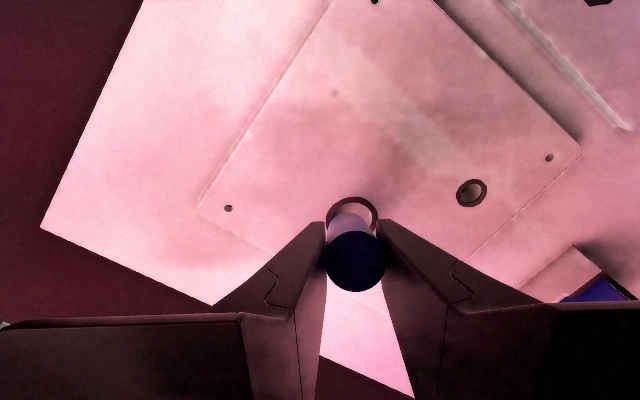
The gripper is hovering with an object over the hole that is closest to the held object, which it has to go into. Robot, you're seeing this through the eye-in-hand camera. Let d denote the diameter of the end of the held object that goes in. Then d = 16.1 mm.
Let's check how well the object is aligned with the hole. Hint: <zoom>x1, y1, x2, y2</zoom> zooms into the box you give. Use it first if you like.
<zoom>230, 160, 470, 400</zoom>
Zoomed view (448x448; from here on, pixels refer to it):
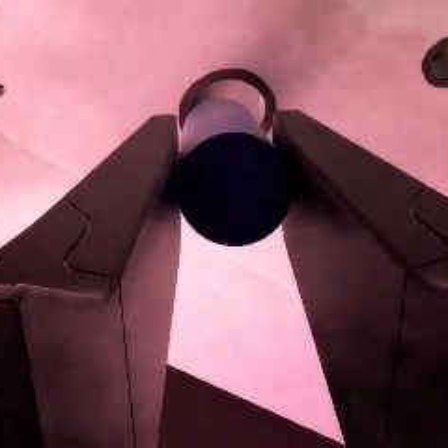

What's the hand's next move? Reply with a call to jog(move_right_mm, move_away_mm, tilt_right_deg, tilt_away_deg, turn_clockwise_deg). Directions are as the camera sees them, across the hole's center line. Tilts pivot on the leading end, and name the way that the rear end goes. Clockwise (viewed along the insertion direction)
jog(2.6, -0.1, -1, 25, 0)

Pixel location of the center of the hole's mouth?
(227, 113)

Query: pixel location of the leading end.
(220, 135)

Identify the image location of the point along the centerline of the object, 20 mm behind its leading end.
(224, 151)

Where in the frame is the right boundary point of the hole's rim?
(265, 104)

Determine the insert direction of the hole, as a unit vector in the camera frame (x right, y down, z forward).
[-0.06, -0.47, 0.88]

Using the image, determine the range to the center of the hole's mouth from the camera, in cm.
14.7 cm

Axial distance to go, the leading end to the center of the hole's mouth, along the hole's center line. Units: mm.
7 mm

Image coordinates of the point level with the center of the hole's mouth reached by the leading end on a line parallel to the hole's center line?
(215, 116)

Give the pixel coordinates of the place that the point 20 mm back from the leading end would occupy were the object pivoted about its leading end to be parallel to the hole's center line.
(234, 194)

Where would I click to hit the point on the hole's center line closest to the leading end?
(232, 131)
